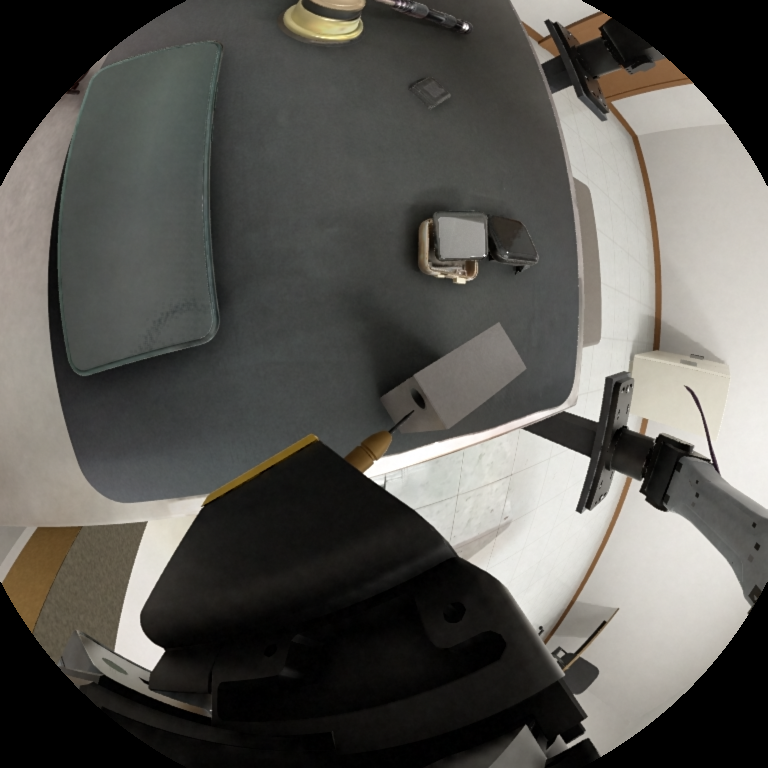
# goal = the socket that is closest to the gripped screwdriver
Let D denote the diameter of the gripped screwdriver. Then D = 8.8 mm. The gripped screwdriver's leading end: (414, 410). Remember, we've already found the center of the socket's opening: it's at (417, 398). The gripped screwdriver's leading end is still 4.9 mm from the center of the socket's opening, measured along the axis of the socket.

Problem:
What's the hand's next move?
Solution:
Swing the gripped screwdriver's rear end 9 deg toward the top of the picture and 5 deg to the far side, pivoting on its leading end. Move the gripped screwdriver 3.1 mm toward the top of the picture and 2.5 mm to the far side. Then push it straight in.
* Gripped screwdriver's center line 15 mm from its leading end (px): (386, 436)
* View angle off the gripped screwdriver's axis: 67 deg
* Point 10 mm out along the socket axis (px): (397, 411)
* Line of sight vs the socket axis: 70 deg
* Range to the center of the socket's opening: 11.7 cm
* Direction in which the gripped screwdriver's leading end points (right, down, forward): [0.71, -0.59, 0.38]
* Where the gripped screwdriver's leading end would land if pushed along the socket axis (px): (424, 403)
